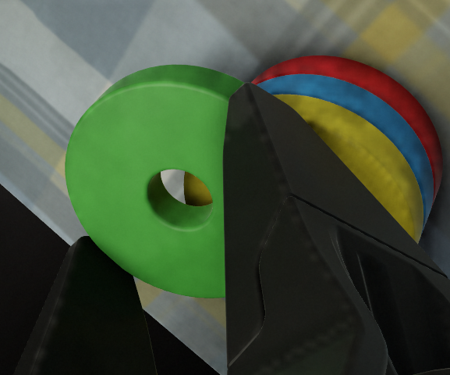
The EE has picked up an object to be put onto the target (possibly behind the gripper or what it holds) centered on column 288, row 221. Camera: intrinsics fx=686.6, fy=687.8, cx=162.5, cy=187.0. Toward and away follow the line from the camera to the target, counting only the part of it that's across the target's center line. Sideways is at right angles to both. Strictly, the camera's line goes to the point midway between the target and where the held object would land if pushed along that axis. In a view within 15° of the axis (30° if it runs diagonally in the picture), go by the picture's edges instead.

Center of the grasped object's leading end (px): (192,177)
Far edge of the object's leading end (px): (146,252)
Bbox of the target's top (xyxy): [181, 115, 412, 313]
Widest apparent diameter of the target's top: 247 px
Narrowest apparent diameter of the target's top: 179 px
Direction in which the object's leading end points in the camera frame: [0.34, -0.52, 0.79]
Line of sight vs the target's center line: 43.3°
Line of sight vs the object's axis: 36.2°
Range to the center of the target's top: 12.8 cm
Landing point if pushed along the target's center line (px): (203,164)
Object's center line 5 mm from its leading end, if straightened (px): (179,192)
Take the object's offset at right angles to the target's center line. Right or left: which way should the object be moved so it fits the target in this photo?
right
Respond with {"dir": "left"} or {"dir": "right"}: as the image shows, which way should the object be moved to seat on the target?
{"dir": "right"}
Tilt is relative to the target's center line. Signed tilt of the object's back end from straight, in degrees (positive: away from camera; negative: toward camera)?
-8.5°
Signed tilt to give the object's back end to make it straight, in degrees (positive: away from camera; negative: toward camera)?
+8.5°
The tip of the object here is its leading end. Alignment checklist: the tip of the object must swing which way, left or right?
right
